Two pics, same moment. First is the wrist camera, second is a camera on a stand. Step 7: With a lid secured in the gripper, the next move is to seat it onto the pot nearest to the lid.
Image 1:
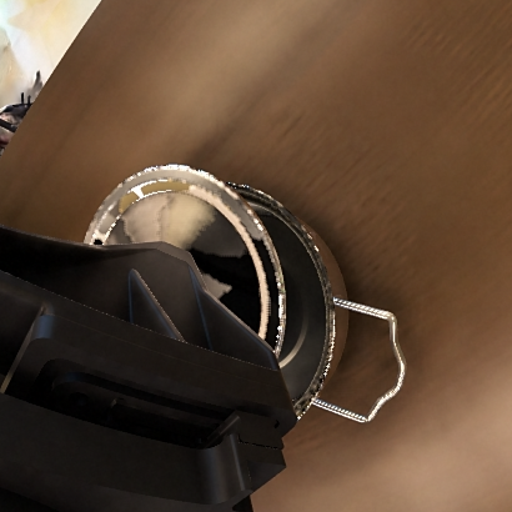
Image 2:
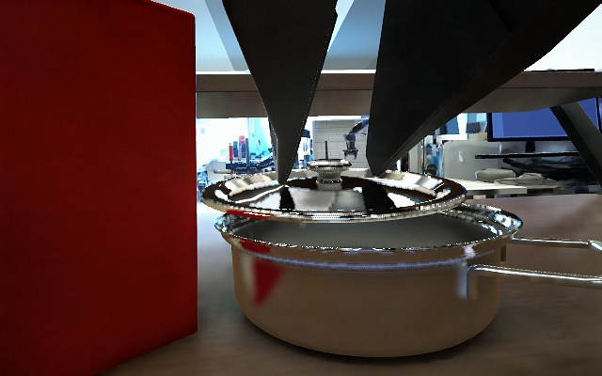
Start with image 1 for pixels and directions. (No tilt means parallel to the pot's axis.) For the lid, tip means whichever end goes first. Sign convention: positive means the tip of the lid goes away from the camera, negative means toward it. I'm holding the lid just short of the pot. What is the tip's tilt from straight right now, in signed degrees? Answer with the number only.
2.6
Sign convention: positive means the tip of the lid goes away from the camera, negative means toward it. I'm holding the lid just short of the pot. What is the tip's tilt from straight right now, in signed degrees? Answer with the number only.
2.6
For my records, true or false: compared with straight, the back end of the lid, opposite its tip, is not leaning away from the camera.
True
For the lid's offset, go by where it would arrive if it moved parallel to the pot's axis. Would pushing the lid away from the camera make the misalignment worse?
Yes
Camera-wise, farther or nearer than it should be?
Farther
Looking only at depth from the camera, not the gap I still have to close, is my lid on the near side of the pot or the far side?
It's on the far side.
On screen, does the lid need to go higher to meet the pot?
No
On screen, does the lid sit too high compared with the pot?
Yes
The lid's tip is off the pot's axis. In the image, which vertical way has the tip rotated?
Up
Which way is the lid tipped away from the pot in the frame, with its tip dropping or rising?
rising
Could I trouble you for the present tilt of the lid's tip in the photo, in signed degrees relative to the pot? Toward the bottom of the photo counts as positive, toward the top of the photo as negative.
-5.1°
